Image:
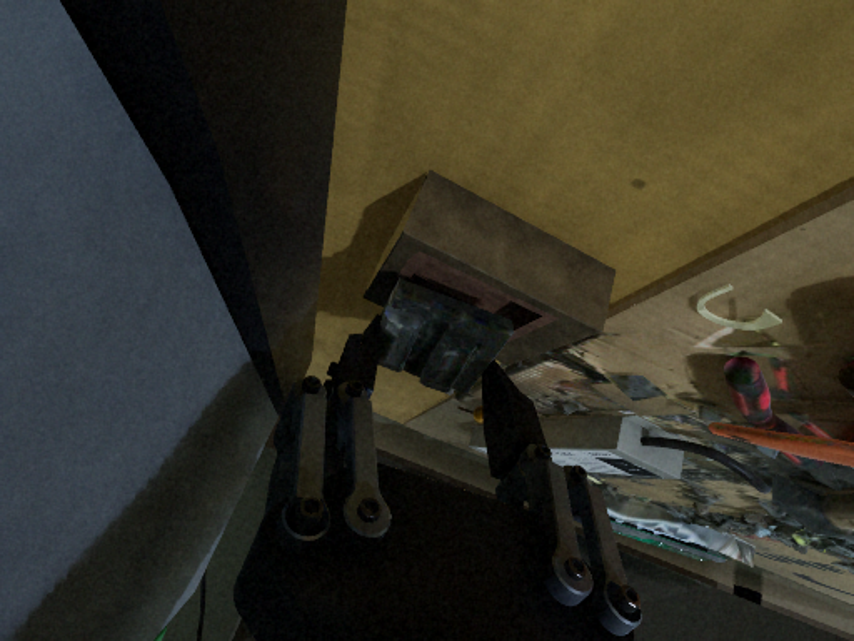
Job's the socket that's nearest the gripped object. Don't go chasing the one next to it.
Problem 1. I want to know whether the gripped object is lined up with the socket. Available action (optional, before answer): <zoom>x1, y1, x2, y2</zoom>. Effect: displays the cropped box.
<zoom>260, 150, 600, 490</zoom>
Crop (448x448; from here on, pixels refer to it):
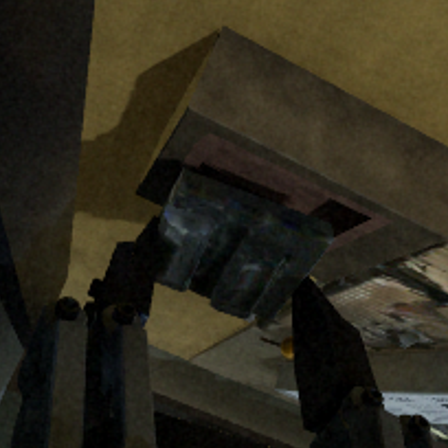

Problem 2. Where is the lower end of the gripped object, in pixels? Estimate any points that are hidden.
x=231, y=237

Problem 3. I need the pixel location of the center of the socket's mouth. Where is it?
x=269, y=202

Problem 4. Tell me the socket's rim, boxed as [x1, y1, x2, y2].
[185, 147, 366, 248]

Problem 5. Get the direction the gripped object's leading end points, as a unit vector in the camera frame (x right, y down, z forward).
[0.05, -0.63, 0.78]

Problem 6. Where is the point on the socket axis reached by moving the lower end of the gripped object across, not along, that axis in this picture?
x=257, y=238

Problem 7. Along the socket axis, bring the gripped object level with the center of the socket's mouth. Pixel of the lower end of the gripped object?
x=244, y=203

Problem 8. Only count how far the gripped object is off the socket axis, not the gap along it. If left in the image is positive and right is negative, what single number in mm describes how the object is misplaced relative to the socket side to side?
+8 mm

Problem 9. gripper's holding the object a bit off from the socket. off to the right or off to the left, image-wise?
to the left

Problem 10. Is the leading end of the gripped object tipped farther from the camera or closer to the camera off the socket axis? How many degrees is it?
30° farther

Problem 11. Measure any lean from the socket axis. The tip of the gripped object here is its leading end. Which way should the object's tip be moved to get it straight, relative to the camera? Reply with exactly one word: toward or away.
toward

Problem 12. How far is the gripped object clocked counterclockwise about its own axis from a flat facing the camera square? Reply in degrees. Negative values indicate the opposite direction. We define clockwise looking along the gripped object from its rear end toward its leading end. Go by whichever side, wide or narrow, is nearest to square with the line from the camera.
-22

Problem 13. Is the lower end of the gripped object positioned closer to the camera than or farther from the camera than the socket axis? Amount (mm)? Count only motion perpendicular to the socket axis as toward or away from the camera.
8 mm farther

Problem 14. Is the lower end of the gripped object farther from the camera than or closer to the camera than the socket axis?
Farther

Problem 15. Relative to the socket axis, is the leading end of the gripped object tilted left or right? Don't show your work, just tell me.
Left
